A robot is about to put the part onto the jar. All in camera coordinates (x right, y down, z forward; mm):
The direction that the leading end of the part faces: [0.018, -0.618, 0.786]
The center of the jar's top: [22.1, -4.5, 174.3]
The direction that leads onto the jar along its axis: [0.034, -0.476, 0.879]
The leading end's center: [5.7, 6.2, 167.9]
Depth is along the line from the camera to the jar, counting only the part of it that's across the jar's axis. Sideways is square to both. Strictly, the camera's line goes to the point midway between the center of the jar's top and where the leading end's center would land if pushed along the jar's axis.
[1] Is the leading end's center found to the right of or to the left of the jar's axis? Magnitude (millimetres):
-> 16.6 mm left
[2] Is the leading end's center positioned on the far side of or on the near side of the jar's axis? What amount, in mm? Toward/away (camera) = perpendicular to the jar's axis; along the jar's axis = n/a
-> 4.5 mm to the far side
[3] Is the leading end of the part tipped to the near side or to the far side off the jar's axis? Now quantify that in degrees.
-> 9.7° to the near side
